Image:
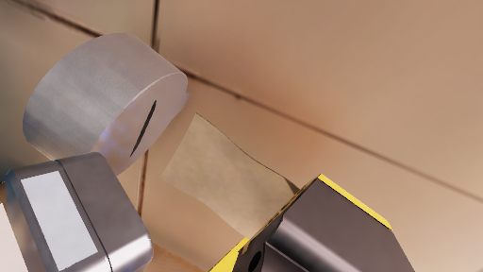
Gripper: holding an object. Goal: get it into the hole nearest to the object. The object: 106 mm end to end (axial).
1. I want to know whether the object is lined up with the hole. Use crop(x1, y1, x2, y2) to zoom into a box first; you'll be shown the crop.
crop(60, 0, 320, 260)
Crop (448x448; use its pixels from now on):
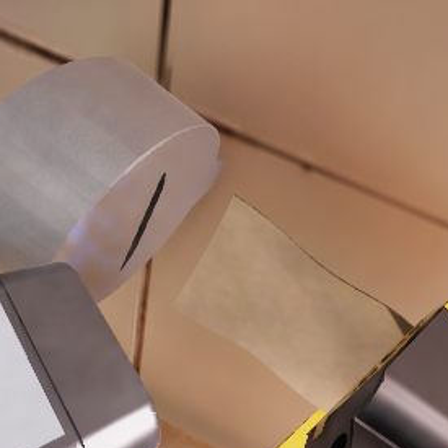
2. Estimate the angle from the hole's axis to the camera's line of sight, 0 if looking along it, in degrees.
73
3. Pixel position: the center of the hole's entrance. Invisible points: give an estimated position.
(143, 224)
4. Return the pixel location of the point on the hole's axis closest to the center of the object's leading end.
(202, 268)
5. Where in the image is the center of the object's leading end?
(201, 252)
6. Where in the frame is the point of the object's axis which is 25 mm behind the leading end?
(261, 296)
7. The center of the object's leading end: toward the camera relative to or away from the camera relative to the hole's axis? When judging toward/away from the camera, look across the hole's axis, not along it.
toward
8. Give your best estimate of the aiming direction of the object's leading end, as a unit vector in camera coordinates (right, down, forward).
[-0.80, -0.60, -0.04]
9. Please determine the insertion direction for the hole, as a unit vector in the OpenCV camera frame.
[-0.79, -0.61, -0.03]
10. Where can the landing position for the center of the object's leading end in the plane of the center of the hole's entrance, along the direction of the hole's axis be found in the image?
(130, 198)
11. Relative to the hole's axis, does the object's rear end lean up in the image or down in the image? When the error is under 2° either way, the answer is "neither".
neither
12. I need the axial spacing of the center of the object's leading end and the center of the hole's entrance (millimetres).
29.7
